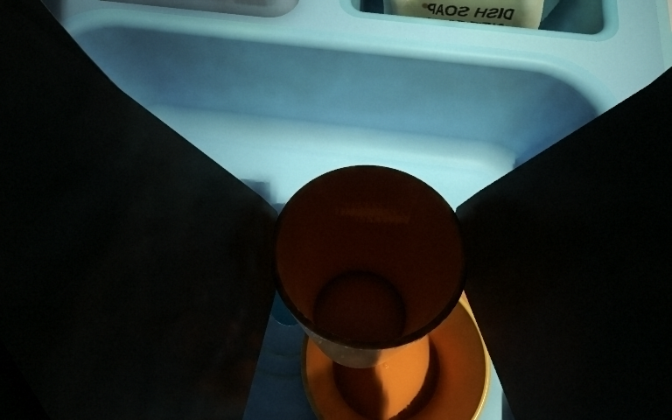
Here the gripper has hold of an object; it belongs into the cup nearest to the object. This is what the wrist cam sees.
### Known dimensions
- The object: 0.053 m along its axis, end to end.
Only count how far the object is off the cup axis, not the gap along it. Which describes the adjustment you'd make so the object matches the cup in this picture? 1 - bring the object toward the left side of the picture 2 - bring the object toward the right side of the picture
2
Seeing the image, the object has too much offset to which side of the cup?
The left
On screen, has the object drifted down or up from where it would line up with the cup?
Up
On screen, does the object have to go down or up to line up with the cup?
Down
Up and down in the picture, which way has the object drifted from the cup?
Up
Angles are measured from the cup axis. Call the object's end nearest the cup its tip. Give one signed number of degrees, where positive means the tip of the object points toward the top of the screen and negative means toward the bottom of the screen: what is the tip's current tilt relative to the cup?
-8
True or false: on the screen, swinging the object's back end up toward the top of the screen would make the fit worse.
True
